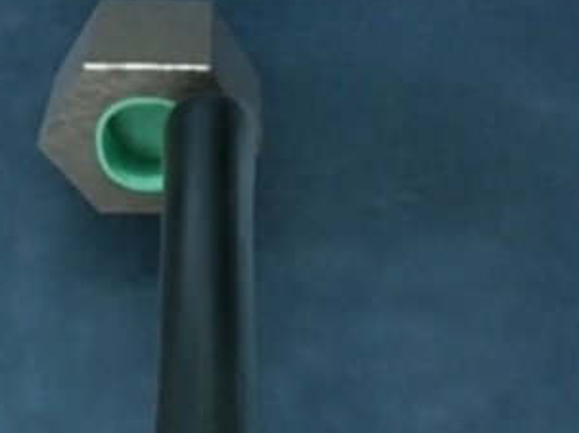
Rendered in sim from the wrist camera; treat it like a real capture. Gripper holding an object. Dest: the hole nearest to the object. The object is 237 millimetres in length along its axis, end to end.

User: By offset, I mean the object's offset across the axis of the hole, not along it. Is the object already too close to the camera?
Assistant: Yes
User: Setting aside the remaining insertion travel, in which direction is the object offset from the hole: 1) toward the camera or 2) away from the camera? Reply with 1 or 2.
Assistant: 1
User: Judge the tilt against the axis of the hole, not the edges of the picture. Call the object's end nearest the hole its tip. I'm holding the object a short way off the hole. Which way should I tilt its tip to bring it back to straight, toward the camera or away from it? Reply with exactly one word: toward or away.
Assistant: away
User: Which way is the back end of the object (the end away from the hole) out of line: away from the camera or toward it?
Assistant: Away from the camera
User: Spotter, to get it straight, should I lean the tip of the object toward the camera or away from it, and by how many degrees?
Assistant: Away from the camera, 2°
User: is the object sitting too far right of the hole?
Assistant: yes
